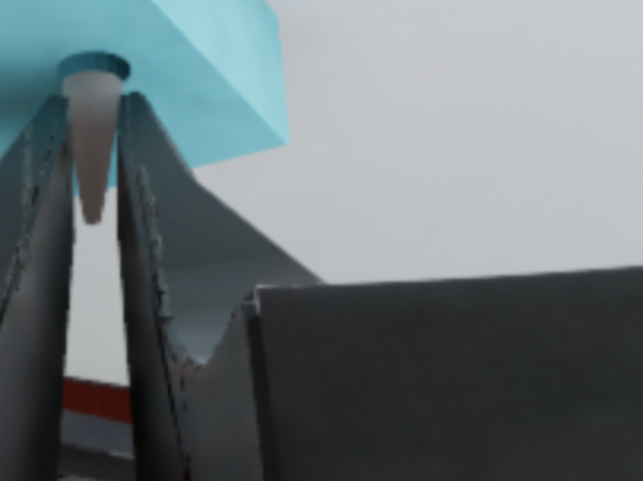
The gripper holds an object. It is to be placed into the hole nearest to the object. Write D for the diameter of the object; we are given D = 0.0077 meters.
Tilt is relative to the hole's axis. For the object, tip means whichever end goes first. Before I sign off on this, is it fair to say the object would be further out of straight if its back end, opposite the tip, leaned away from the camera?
Yes
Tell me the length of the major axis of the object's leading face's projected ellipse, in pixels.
59 px
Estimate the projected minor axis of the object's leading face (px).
24 px
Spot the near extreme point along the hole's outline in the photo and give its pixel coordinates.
(93, 51)
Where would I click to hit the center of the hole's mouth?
(93, 70)
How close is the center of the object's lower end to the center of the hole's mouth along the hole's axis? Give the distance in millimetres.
1.9 mm
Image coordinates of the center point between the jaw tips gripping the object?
(91, 83)
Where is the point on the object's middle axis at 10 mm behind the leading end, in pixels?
(92, 155)
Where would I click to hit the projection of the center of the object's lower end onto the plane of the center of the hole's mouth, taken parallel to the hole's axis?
(92, 71)
